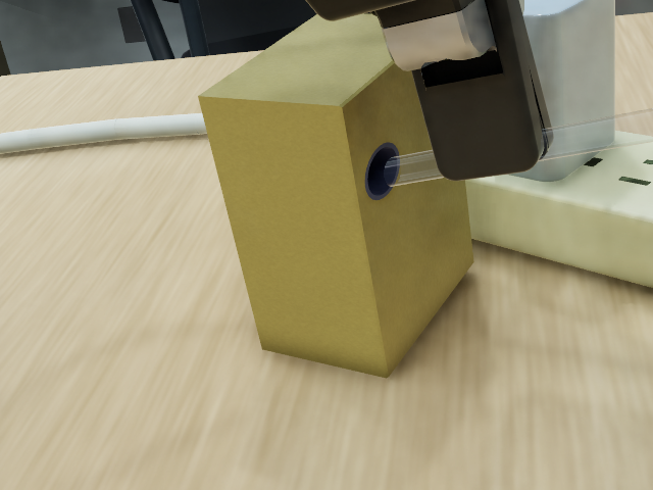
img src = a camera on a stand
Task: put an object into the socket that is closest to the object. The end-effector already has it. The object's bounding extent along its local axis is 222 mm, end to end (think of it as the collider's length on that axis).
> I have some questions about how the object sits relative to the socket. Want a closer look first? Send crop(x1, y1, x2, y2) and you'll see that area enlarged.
crop(330, 130, 440, 240)
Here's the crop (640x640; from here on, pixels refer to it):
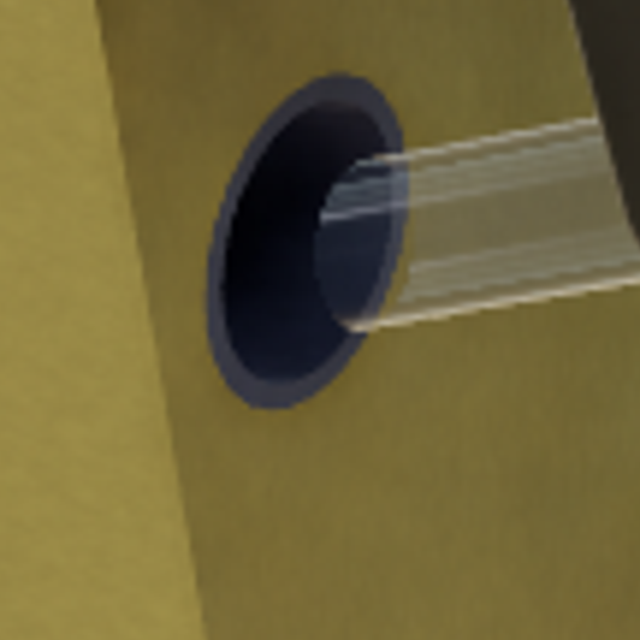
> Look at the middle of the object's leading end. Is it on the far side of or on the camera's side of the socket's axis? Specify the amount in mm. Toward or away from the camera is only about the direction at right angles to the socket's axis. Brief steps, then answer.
Leading end at [365, 243], socket at [309, 241]
Gap along the axis ≈ 2.4 mm
Pushed straight in, it lands at [311, 237]
Its miss has a component of 1.1 px away from the camera
Scale that way ≈ 11.92 px/mm
Offset = 1.1 / 11.92 = 0.1 mm
So: Far side, 0.1 mm
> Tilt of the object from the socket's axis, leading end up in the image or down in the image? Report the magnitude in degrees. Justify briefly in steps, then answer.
Leading end at [365, 243]
10 mm back along its center line: [598, 202]
If it were straight, that would be at [598, 268]
The difference has a component of 66.2 px up in the image
At about 26.38 px/mm, that's 66.2 / 26.38 = 2.5 mm
Its back end leans asin(2.5 / 10) = 14° that way, so its leading end points down in the image
So: Down, 14 degrees
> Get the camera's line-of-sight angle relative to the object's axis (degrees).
64 degrees
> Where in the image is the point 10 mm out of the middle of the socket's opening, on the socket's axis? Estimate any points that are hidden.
[539, 266]
